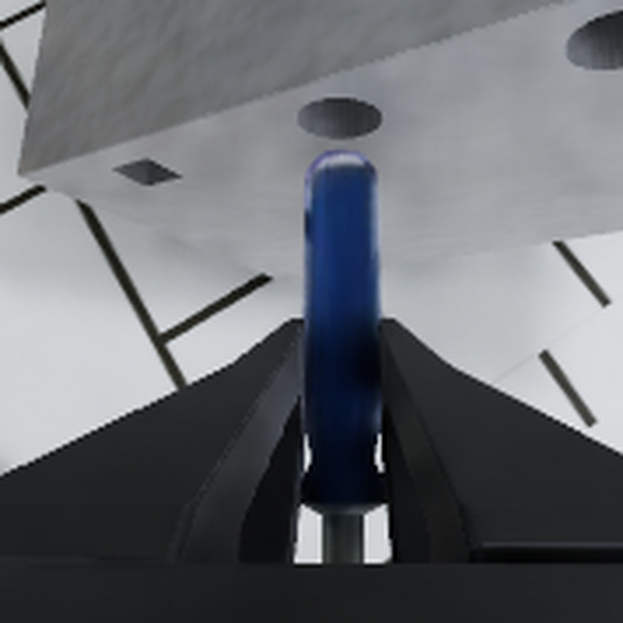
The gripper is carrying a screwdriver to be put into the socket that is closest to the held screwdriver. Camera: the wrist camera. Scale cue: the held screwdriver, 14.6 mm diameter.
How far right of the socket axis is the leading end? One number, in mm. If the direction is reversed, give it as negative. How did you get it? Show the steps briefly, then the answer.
Leading end at (341, 157), socket at (339, 119)
Gap along the axis ≈ 3.5 mm
Pushed straight in, it lands at (341, 141)
Its miss has a component of 2.2 px right
Scale that way ≈ 5.16 px/mm
Offset = 2.2 / 5.16 = 0.4 mm
Final answer: 0.4

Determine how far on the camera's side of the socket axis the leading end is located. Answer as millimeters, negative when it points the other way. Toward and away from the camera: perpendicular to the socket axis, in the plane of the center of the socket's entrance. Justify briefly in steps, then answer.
Leading end at (341, 157), socket at (339, 119)
Gap along the axis ≈ 3.5 mm
Pushed straight in, it lands at (341, 141)
Its miss has a component of 21.8 px away from the camera
Scale that way ≈ 2.38 px/mm
Offset = 21.8 / 2.38 = 9.2 mm
Final answer: -9.2

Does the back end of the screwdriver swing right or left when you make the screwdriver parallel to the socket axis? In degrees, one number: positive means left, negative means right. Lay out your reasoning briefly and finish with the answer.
Leading end at (341, 157)
50 mm back along its center line: (342, 415)
If it were straight, that would be at (339, 417)
The difference has a component of 3.2 px right
At about 5.8 px/mm, that's 3.2 / 5.8 = 0.6 mm
Its back end leans asin(0.6 / 50) = 1° that way, so its leading end points left
Final answer: 1

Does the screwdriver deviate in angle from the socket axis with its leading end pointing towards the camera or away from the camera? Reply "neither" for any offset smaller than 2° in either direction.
Away

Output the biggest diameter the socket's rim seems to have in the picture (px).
85 px

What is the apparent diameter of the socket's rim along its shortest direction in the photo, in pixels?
41 px

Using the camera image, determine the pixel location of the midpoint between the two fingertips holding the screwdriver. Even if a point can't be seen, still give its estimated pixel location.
(342, 348)

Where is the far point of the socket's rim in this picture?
(339, 139)

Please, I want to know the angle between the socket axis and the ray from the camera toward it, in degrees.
62°

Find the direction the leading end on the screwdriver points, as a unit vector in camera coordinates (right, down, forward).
[0.00, -0.92, 0.40]
